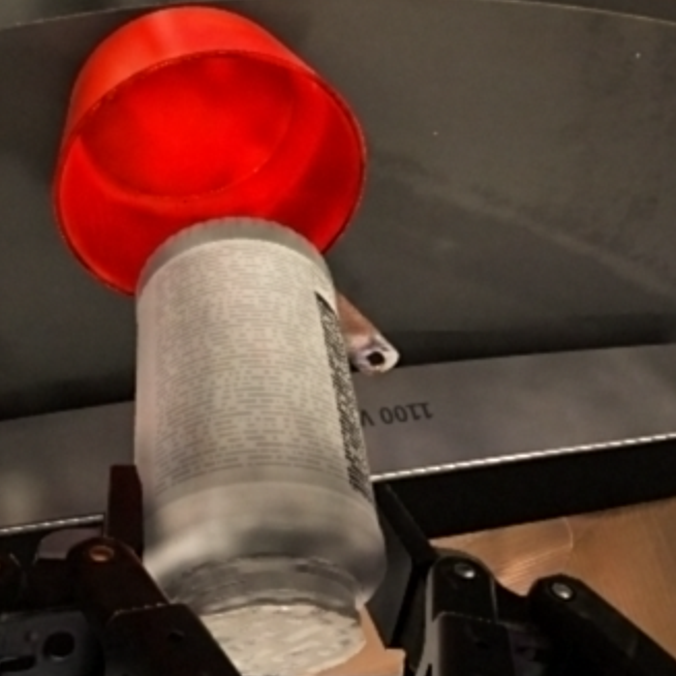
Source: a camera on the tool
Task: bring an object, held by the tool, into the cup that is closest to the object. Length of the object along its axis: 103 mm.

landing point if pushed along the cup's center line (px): (213, 221)
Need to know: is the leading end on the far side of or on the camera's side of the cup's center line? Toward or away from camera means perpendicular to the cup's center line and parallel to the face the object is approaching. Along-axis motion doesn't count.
far side
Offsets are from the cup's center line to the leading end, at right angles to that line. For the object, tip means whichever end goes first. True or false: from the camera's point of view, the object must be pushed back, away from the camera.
False
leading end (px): (234, 288)
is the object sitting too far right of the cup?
no
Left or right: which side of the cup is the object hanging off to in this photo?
left
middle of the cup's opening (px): (214, 194)
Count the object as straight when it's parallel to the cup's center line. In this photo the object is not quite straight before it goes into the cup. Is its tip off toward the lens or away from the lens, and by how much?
Away from the lens, 4°
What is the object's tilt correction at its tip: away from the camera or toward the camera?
The tip needs 4° toward the camera.
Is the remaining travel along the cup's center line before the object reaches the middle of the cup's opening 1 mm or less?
no
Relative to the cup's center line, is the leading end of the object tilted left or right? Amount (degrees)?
7° right
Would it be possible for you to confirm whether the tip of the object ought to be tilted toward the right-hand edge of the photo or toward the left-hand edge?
It ought to be tilted toward the left-hand edge.
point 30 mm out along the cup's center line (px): (236, 260)
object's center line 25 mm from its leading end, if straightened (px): (254, 355)
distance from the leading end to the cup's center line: 10.2 mm
